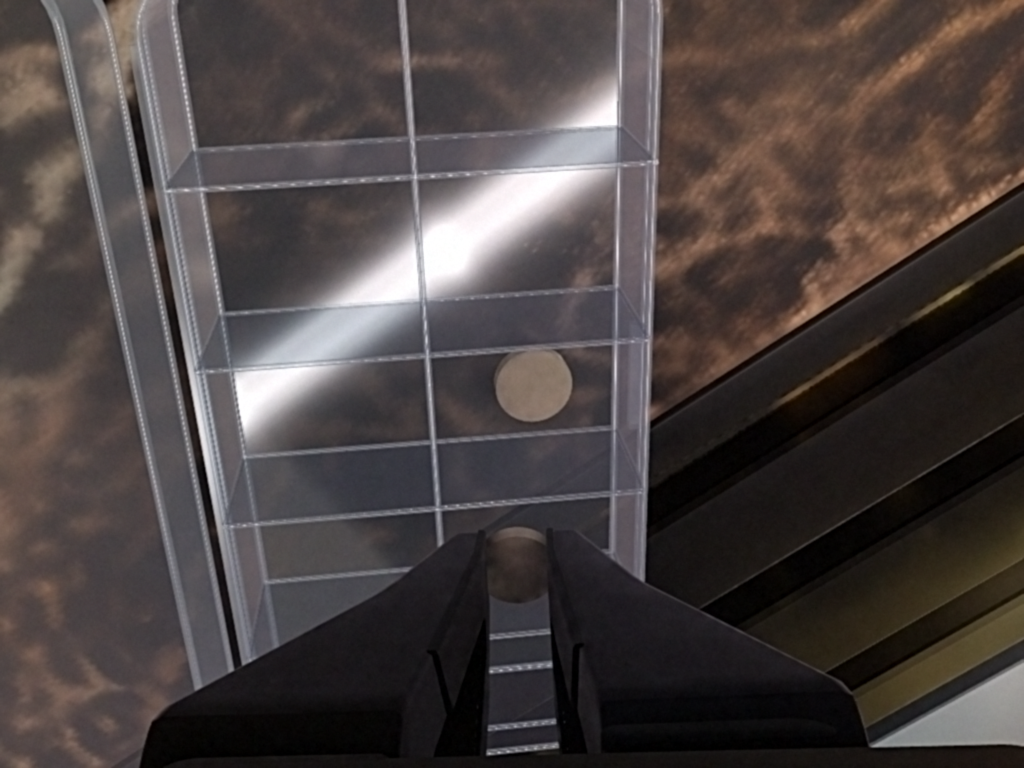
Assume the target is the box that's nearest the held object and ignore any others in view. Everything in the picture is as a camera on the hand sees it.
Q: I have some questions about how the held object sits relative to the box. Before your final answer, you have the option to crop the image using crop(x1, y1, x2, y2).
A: crop(270, 278, 760, 768)
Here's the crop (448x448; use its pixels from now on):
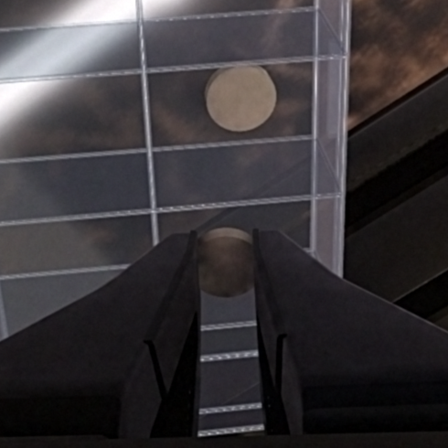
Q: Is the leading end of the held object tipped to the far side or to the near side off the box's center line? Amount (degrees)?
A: far side, 2 degrees
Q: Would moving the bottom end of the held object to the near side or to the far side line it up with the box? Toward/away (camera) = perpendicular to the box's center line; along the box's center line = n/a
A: far side
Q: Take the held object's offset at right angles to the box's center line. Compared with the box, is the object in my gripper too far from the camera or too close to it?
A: It's too close to the camera.
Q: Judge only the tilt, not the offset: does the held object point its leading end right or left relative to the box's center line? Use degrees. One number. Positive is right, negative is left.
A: 6
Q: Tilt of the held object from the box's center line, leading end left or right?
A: right
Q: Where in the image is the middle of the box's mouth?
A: [250, 265]
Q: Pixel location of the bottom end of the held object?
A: [225, 254]
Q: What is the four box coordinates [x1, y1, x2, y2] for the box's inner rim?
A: [156, 196, 340, 330]
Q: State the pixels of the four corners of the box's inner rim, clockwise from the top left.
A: [156, 212], [340, 196], [336, 313], [165, 330]
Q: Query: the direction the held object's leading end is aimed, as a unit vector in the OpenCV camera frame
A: [-0.01, -0.44, 0.90]
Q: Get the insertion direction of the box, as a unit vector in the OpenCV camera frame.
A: [-0.11, -0.45, 0.89]
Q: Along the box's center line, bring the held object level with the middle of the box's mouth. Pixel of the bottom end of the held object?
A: [225, 249]
